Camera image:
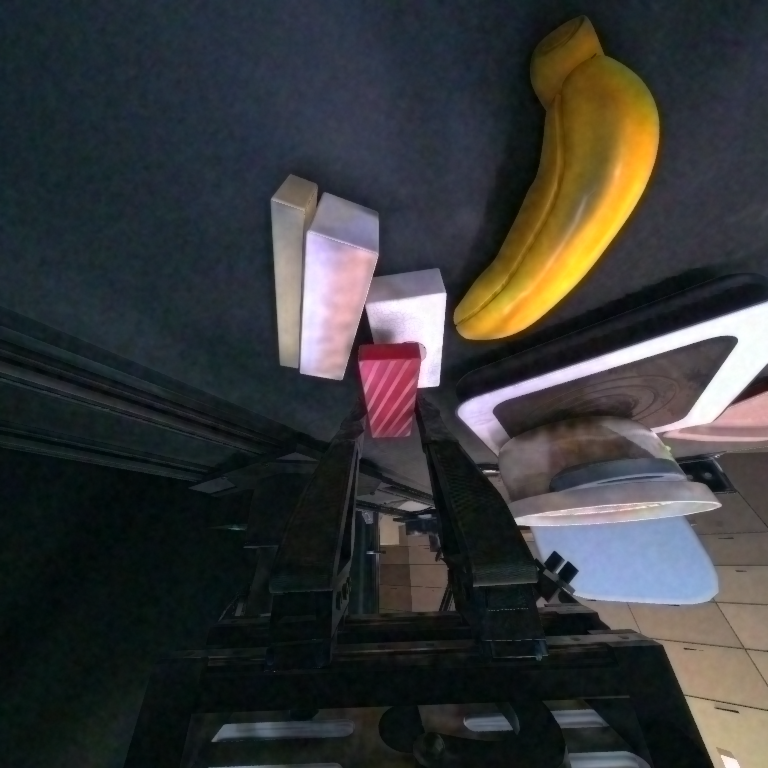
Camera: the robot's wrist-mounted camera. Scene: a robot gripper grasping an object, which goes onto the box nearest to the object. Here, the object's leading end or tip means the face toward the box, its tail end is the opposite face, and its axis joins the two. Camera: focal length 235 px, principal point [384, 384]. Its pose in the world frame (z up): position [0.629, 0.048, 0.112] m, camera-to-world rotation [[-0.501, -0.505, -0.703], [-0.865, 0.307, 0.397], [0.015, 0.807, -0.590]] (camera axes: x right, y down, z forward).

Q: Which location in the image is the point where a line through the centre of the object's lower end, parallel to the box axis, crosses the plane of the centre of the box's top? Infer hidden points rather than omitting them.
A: [389, 368]
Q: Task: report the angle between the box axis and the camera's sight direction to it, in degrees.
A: 47
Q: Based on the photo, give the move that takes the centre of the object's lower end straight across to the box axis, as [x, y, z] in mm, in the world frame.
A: [4.1, -14.9, 0.0]
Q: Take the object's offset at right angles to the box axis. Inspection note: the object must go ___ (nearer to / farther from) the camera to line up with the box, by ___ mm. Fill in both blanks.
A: Nearer to, 9.9 mm
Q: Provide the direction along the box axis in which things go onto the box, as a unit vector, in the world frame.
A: [0.00, 0.00, -1.00]
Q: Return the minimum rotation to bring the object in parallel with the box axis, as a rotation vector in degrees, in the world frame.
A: [0, 1, 0]
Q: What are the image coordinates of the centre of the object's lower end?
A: [389, 393]
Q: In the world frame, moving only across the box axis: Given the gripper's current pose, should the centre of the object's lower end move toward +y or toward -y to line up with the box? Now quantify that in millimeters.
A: 14.9 mm -y
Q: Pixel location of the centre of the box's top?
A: [409, 355]
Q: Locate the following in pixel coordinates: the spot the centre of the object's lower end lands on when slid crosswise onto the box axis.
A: [411, 380]
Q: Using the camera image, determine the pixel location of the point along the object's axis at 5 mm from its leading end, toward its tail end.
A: [390, 401]
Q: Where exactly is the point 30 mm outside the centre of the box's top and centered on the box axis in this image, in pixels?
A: [414, 401]
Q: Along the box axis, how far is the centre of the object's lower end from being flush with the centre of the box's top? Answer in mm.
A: 17.6 mm
